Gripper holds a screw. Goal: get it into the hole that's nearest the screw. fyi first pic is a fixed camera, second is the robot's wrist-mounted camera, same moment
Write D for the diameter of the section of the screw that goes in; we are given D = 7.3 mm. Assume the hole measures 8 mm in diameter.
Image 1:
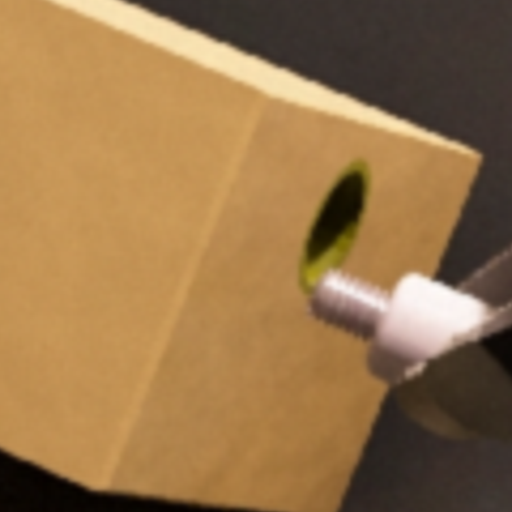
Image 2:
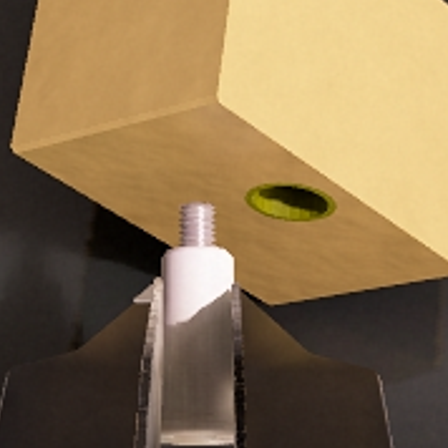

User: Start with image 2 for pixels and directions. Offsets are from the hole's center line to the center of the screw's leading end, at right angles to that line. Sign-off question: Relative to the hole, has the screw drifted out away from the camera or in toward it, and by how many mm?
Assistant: In toward the camera, 5.7 mm
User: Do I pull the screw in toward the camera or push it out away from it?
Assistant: Push it out away from the camera, 5.7 mm.
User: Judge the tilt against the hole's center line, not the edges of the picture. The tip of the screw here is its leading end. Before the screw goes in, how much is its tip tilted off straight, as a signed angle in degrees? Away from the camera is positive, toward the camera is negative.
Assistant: -11°
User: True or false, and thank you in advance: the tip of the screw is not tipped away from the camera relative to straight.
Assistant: True
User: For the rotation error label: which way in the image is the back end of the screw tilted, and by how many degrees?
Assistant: Right, 7°
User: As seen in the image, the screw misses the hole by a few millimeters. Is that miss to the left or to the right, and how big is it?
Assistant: To the left, 9.5 mm
